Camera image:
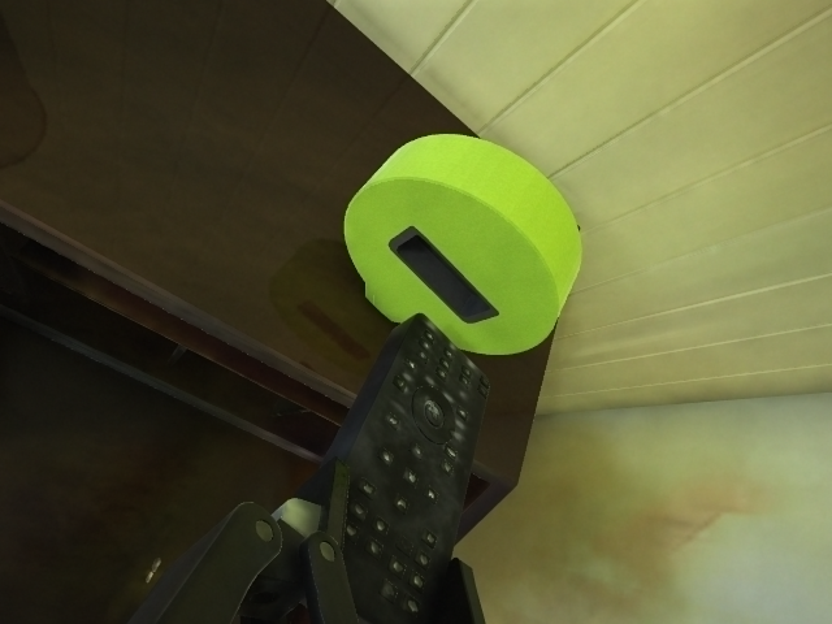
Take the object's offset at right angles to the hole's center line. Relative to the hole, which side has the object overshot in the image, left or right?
Right
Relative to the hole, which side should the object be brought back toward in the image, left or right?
Left
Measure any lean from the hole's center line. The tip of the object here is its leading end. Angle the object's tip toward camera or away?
toward
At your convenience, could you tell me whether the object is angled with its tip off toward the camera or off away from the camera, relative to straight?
Away
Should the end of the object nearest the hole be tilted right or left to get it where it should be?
right
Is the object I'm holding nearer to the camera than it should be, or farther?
It's farther than it should be.
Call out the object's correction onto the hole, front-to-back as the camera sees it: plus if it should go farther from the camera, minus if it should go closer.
-7.9 mm
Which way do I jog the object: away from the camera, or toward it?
toward
